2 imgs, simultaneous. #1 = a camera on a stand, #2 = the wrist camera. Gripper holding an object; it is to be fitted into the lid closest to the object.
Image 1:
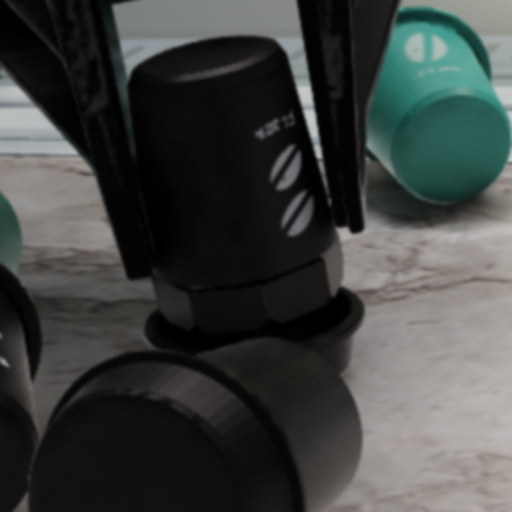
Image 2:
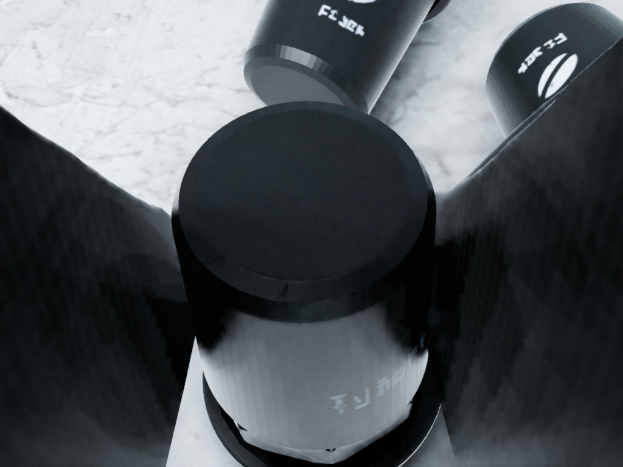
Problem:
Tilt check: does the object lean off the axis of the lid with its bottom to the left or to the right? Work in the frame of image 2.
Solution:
left
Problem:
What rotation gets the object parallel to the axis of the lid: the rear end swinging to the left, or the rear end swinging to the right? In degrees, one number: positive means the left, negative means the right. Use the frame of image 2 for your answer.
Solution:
5.5
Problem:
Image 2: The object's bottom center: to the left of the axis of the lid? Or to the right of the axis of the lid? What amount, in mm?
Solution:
0 mm
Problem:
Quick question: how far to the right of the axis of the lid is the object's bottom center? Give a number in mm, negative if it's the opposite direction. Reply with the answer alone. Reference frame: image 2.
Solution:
0
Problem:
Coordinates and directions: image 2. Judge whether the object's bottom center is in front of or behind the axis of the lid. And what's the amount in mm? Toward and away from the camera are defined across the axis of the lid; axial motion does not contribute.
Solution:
0 mm
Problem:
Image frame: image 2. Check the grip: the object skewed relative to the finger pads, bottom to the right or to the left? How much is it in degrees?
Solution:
1.0 degrees left
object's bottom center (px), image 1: (253, 295)
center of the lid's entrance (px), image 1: (253, 313)
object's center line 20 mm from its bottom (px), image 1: (230, 180)
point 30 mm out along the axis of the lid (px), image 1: (234, 137)
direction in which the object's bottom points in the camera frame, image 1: [0.19, 0.92, 0.34]
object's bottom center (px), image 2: (315, 357)
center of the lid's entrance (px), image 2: (321, 364)
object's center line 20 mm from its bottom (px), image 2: (310, 292)
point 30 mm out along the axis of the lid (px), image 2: (289, 269)
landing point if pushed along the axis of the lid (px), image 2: (318, 365)
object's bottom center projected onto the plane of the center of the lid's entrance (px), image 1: (255, 313)
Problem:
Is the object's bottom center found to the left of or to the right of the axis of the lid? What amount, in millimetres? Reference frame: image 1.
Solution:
0 mm
